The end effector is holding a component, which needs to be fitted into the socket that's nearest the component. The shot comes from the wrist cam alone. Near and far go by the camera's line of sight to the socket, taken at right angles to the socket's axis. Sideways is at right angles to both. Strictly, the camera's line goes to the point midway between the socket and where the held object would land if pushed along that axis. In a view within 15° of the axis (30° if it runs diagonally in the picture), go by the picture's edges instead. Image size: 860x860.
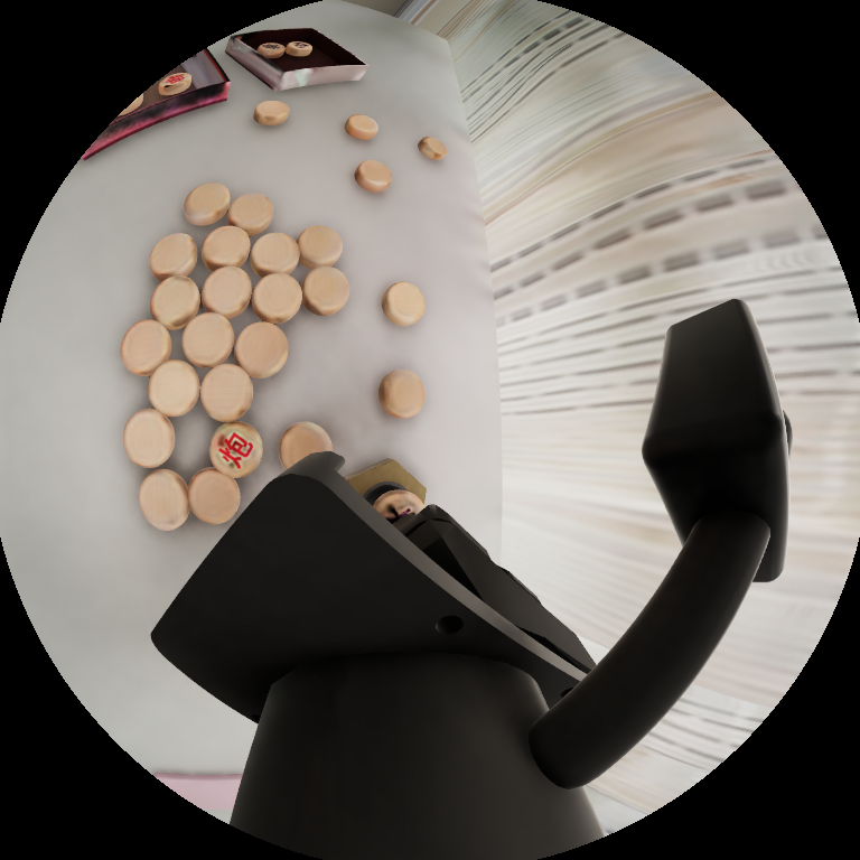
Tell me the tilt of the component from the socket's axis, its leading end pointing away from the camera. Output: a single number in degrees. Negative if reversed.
16
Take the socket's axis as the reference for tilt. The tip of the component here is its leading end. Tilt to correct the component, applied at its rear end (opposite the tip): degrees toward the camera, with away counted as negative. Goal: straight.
-16°
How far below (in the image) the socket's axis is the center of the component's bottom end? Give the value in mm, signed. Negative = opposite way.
-0.3
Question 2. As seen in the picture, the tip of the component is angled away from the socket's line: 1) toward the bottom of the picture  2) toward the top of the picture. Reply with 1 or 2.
2
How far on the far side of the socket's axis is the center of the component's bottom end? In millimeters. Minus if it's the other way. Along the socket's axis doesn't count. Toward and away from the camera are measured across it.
0.1
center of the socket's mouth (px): (386, 509)
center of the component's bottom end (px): (396, 514)
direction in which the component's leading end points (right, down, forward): [-0.29, 0.03, 0.96]
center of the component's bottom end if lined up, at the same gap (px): (396, 514)
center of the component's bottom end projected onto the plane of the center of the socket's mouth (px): (387, 509)
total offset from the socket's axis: 0.3 mm
